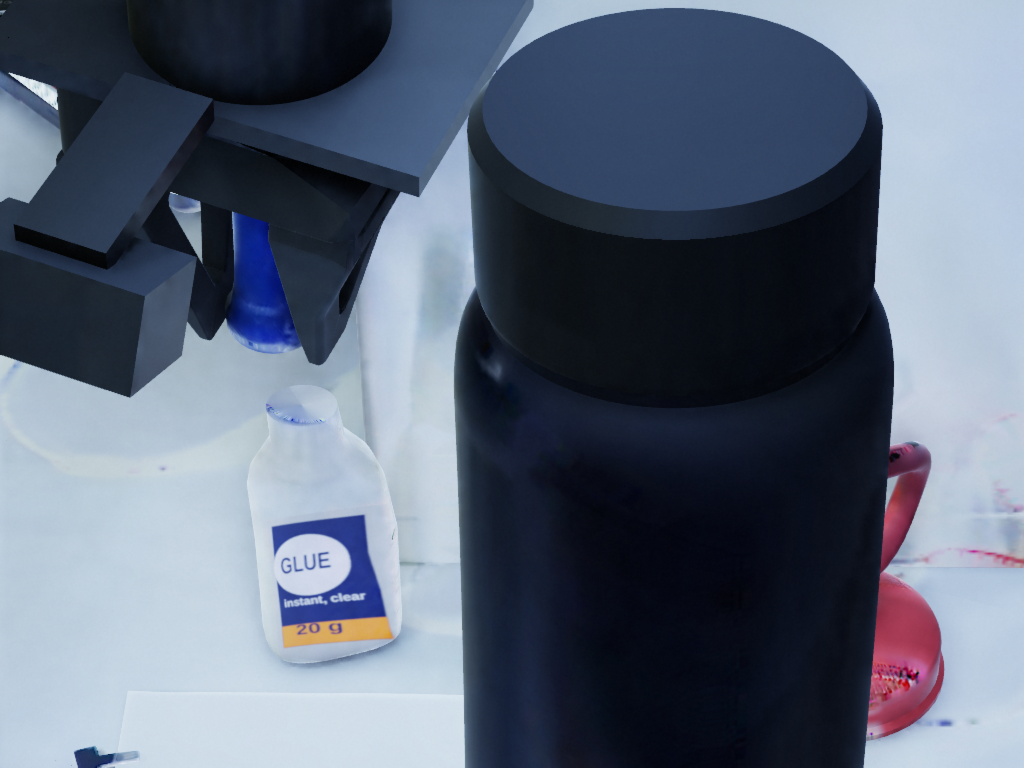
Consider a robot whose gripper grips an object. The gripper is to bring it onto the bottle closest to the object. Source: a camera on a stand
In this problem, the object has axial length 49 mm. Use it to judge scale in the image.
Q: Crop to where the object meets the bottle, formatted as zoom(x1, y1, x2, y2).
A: zoom(100, 160, 460, 520)
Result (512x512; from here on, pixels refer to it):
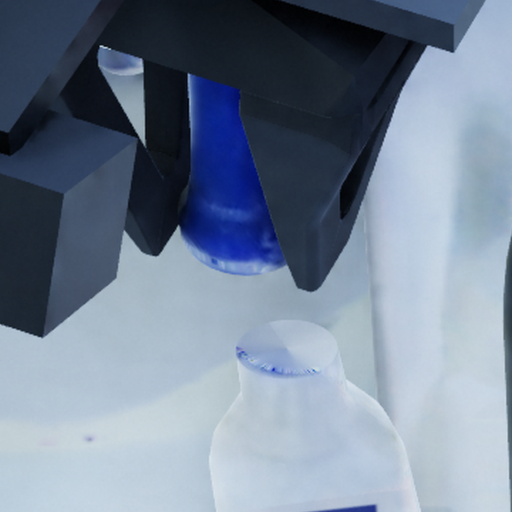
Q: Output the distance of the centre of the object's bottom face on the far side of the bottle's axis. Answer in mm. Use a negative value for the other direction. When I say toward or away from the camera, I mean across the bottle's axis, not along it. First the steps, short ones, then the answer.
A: Leading end at (246, 230), bottle at (287, 348)
Gap along the axis ≈ 20.2 mm
Pushed straight on, it lands at (254, 325)
Its miss has a component of 26.1 px farther from the camera
Scale that way ≈ 3.48 px/mm
Offset = 26.1 / 3.48 = 7.5 mm
Final answer: 7.5
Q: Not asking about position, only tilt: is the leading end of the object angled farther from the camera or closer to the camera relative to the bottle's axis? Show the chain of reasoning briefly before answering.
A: Leading end at (246, 230)
30 mm back along its center line: (229, 105)
If it were straight, that would be at (233, 84)
The difference has a component of 18.3 px closer to the camera
At about 3.34 px/mm, that's 18.3 / 3.34 = 5.5 mm
Its upper end leans asin(5.5 / 30) = 11° that way, so its leading end points farther from the camera
Final answer: Farther
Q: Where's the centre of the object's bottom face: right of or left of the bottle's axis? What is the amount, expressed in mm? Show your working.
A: Leading end at (246, 230), bottle at (287, 348)
Gap along the axis ≈ 20.2 mm
Pushed straight on, it lands at (254, 325)
Its miss has a component of 30.6 px left
Scale that way ≈ 5.81 px/mm
Offset = 30.6 / 5.81 = 5.3 mm
Final answer: Left, 5.3 mm
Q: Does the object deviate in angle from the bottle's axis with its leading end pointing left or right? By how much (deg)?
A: Right, 2°
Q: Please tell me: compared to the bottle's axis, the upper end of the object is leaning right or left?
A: Left
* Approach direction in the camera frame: [0.02, 0.80, 0.60]
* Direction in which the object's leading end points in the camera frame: [0.03, 0.67, 0.74]
